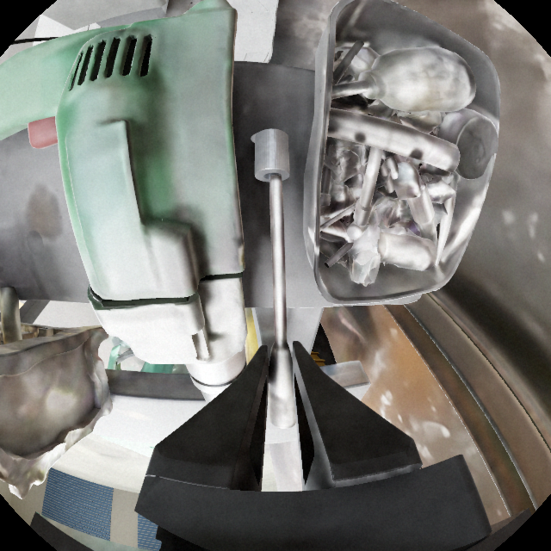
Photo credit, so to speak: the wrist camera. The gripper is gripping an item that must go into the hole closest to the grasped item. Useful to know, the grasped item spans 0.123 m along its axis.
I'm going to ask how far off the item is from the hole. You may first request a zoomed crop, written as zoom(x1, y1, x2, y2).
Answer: zoom(230, 150, 330, 250)
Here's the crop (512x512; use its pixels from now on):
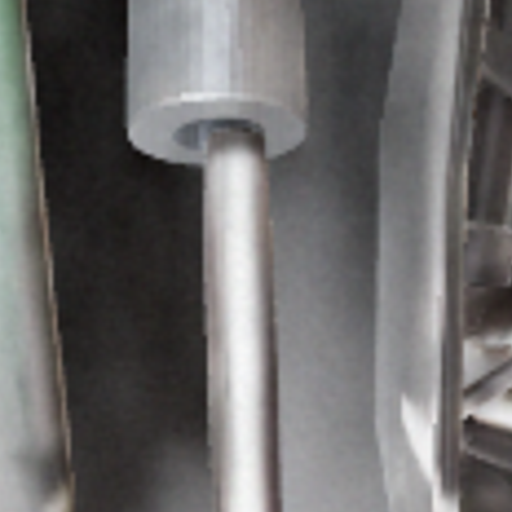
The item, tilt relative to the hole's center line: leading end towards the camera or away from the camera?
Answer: Towards
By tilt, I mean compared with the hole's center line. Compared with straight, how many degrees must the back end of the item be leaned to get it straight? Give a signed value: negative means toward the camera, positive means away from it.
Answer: -7.6°
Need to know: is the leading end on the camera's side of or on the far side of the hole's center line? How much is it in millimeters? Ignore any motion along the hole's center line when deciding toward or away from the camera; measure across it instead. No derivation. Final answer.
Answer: Camera's side, 1.8 mm
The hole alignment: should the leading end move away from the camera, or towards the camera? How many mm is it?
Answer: Away, 1.8 mm
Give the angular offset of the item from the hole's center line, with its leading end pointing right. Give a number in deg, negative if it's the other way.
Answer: -0.2
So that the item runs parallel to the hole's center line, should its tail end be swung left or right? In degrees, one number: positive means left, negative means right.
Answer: 0.2
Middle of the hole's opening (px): (217, 134)
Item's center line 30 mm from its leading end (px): (245, 487)
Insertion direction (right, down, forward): [-0.02, -1.00, -0.01]
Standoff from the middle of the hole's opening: 0.6 mm
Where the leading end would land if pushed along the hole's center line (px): (235, 125)
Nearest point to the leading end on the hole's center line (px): (217, 140)
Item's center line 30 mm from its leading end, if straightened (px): (244, 484)
